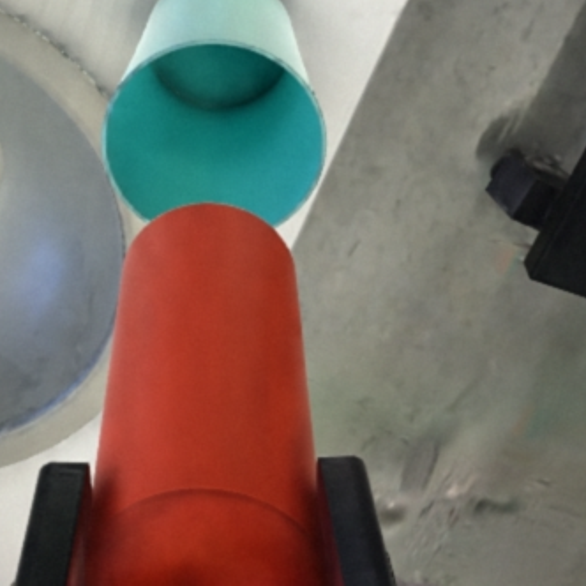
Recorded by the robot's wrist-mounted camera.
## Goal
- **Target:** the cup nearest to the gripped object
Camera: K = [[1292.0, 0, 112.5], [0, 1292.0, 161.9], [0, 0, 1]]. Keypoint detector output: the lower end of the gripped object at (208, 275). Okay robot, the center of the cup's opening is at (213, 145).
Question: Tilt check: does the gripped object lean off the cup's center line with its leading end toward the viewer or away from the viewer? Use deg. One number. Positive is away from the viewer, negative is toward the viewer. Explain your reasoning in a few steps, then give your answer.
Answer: If it were straight, the gripped object would be seen about 30° from end-on
It's seen about 32° from end-on
Its tail end leans 32 - 30 = 2° away from the viewer, so its leading end points toward the viewer
Answer: -2

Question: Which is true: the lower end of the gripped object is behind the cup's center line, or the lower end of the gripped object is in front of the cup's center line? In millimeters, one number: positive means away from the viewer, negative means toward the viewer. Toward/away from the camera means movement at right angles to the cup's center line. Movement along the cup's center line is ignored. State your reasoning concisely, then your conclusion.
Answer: Leading end at (208, 275), cup at (213, 145)
Gap along the axis ≈ 32.7 mm
Pushed straight in, it lands at (212, 200)
Its miss has a component of 54.9 px away from the viewer
Scale that way ≈ 4.12 px/mm
Offset = 54.9 / 4.12 = 13.3 mm
Answer: 13.3

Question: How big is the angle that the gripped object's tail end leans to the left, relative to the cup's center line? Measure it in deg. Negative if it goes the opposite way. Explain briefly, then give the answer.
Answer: Leading end at (208, 275)
50 mm back along its center line: (206, 435)
If it were straight, that would be at (200, 428)
The difference has a component of 5.8 px to the right
At about 6.13 px/mm, that's 5.8 / 6.13 = 0.9 mm
Its tail end leans asin(0.9 / 50) = 1° that way, so its leading end points to the left
Answer: -1
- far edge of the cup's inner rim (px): (208, 241)
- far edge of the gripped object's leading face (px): (204, 346)
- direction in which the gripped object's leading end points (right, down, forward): [0.07, -0.45, 0.89]
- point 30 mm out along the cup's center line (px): (209, 209)
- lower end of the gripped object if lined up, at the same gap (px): (209, 215)
